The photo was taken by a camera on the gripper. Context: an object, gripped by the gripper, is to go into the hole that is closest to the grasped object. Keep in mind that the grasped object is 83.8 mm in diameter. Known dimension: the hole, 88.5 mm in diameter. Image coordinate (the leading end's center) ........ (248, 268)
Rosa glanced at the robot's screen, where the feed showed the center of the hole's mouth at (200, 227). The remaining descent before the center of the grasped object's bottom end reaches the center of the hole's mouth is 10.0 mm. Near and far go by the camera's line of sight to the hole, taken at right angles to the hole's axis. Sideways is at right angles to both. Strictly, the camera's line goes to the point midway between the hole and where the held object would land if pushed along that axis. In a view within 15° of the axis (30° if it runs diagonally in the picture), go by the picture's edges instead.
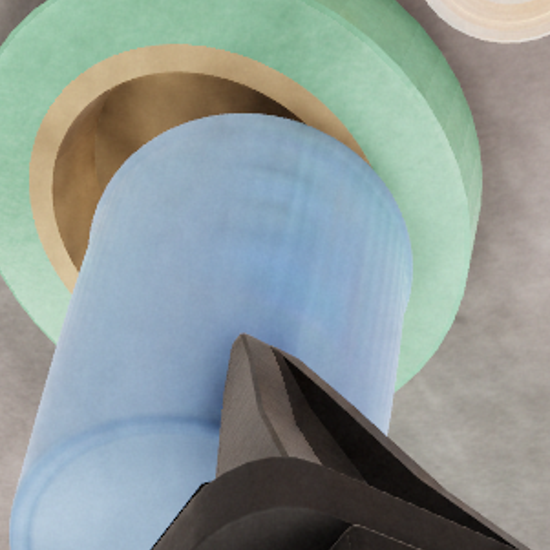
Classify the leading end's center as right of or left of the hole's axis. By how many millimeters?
right, 16.4 mm
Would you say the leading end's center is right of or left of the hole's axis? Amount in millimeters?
right, 16.4 mm
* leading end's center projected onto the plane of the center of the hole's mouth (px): (258, 248)
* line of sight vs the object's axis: 26 deg
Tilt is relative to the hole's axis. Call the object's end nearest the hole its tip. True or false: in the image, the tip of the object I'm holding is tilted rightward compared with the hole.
False
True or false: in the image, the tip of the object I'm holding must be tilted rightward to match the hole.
True
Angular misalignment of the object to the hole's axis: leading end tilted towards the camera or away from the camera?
away
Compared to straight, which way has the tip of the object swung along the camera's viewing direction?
Away from the camera
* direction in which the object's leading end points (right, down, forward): [0.12, -0.39, 0.91]
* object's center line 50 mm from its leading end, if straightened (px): (180, 388)
